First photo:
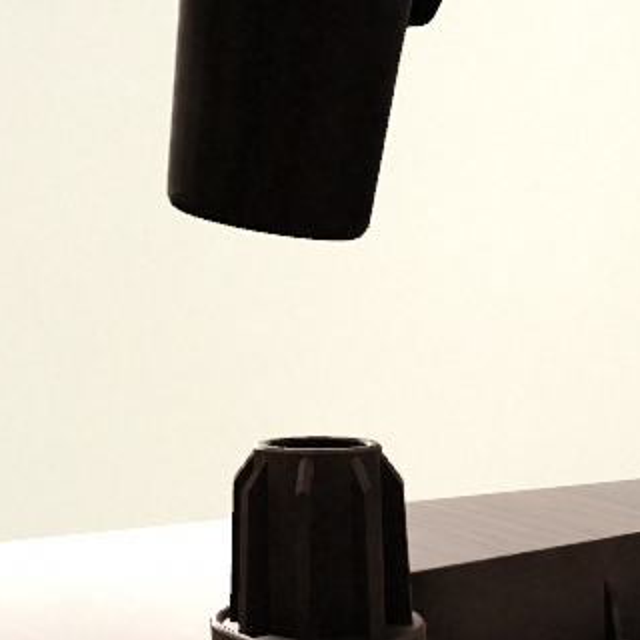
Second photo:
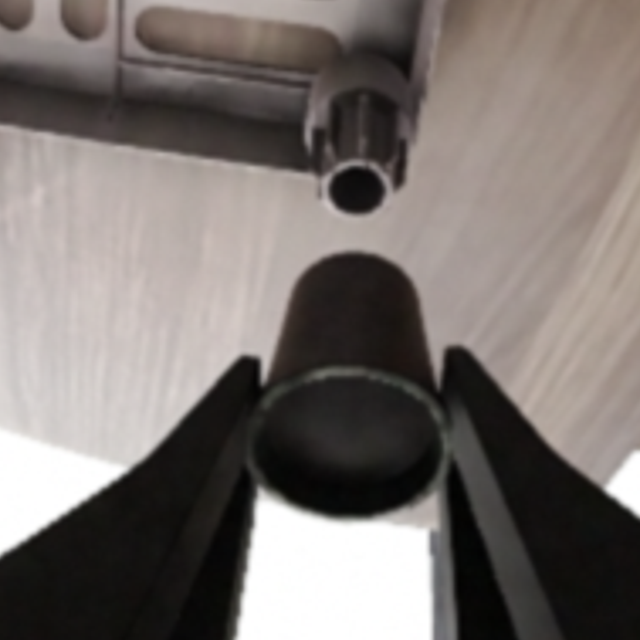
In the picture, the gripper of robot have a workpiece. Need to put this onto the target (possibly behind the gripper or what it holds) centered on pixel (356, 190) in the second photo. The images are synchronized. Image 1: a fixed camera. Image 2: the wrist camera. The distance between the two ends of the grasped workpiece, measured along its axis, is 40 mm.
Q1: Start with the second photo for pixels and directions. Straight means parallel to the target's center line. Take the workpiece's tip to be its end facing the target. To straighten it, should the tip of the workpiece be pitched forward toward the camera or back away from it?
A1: The tip should be pitched forward toward the camera.

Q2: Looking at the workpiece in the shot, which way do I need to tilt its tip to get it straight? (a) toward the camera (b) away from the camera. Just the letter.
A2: a

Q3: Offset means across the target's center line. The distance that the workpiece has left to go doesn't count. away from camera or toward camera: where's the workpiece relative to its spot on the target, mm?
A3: away from camera, 7.9 mm
